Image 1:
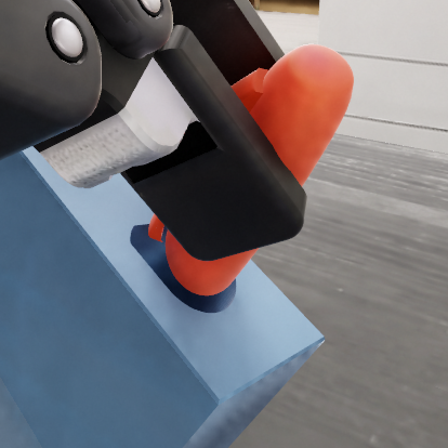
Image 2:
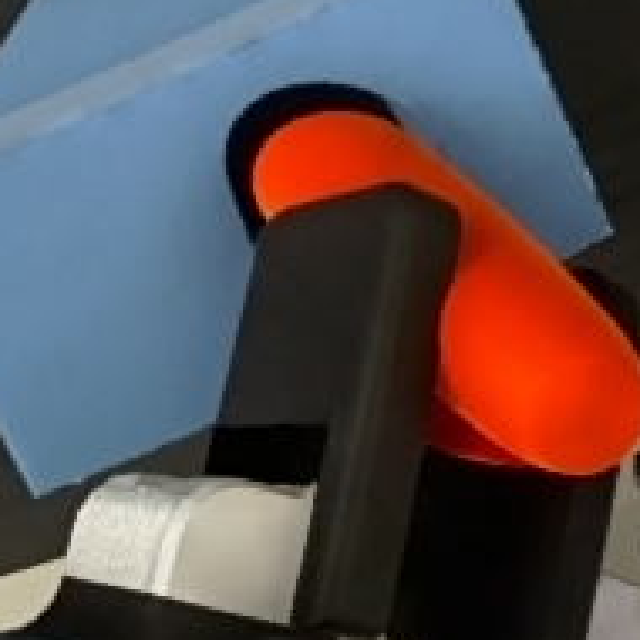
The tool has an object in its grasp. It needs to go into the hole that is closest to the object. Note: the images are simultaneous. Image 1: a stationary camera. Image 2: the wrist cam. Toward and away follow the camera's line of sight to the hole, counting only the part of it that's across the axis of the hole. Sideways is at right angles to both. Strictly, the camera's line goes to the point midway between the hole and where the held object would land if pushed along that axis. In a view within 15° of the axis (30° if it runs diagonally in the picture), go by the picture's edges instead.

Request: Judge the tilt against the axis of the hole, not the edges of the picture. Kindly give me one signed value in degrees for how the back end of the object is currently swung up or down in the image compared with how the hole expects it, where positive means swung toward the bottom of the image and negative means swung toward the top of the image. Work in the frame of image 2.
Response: +13.0°
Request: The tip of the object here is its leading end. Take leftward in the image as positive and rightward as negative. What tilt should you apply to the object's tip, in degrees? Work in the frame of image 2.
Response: -13.6°
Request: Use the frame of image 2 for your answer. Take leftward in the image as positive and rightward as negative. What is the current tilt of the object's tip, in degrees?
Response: 13.6°
